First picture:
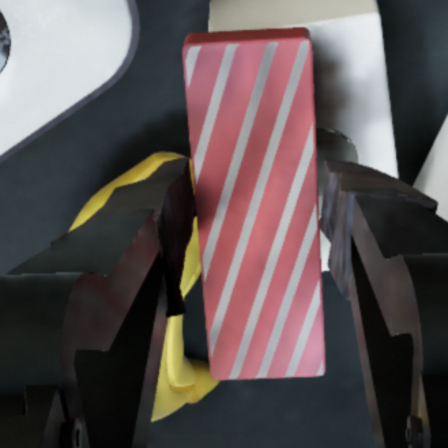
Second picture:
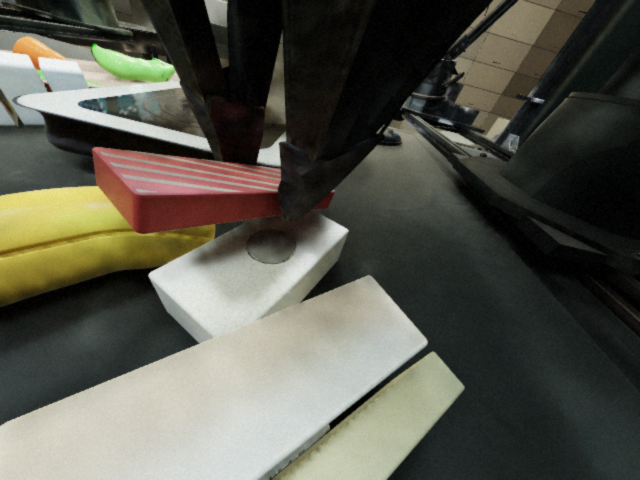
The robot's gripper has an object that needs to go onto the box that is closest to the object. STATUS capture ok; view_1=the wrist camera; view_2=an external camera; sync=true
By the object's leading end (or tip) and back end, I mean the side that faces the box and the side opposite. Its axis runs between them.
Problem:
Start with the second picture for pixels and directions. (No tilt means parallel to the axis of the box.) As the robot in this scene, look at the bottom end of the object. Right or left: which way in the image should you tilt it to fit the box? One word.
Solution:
right
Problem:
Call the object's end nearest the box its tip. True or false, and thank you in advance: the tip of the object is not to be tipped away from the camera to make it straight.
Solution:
False
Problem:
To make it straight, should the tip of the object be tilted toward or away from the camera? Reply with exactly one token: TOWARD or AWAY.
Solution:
AWAY
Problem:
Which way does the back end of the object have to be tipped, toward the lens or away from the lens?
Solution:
Toward the lens
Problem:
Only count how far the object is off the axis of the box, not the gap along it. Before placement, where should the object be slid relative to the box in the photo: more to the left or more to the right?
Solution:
It should be slid more to the right.
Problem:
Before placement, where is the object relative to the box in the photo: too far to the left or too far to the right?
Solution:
It's too far to the left.
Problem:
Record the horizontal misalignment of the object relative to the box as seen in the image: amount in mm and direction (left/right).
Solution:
8 mm left
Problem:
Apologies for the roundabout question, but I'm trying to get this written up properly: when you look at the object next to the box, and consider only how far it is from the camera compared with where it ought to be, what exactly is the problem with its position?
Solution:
It's too far from the camera
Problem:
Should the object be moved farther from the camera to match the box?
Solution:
No
